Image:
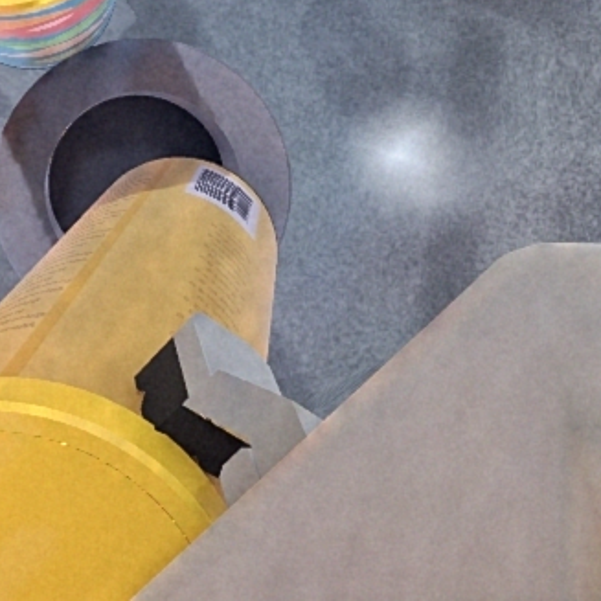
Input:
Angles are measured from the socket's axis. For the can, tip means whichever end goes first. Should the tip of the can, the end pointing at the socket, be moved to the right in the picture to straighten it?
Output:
No
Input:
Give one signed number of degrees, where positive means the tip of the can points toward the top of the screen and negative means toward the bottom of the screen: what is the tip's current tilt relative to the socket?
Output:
9
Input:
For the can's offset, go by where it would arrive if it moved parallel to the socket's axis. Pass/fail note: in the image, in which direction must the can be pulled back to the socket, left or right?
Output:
Left
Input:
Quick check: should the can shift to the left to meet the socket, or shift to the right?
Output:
It should shift to the left.
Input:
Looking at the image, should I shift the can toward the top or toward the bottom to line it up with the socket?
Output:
Shift it toward the top of the image.
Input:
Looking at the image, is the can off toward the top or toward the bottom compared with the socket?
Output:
It's off toward the bottom of the image.
